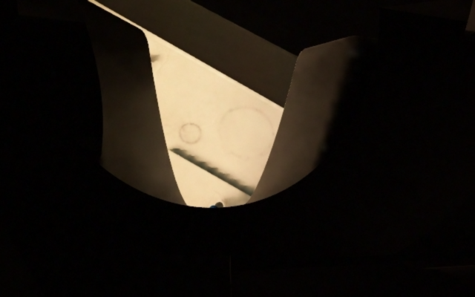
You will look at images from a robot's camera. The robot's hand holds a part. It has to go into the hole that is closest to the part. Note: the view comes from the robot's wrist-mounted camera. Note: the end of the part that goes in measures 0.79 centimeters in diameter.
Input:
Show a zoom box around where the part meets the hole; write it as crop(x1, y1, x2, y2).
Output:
crop(170, 150, 270, 250)
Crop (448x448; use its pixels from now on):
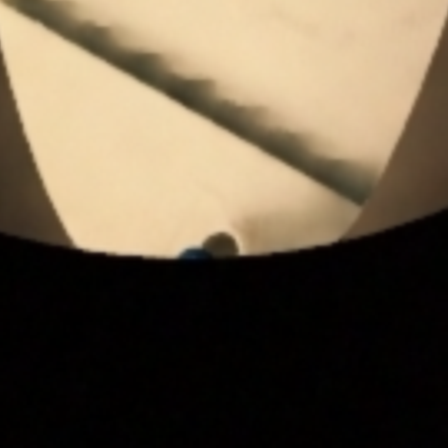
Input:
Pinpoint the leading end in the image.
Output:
[194, 267]
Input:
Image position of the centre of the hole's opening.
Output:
[221, 255]
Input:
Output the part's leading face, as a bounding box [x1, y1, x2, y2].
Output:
[172, 246, 216, 289]
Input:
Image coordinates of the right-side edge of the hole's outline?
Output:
[243, 255]
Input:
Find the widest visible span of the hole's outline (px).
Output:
47 px
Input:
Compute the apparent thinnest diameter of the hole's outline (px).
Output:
44 px
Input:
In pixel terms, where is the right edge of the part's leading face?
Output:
[216, 267]
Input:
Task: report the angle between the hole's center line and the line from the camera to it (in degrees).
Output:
5°
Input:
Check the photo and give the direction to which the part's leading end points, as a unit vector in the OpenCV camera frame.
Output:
[-0.16, 0.01, 0.99]
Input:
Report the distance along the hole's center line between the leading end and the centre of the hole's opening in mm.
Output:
Can't tell exactly from nearly end-on: roughly 8 to 25 mm. A look from the side would help.
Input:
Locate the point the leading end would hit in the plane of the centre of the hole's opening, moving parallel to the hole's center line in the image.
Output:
[193, 260]
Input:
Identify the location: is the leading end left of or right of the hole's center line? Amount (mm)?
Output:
Left, 6 mm
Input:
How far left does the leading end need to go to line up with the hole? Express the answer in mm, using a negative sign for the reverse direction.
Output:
-6
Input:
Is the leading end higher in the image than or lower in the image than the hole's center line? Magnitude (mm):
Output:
Lower, 1 mm
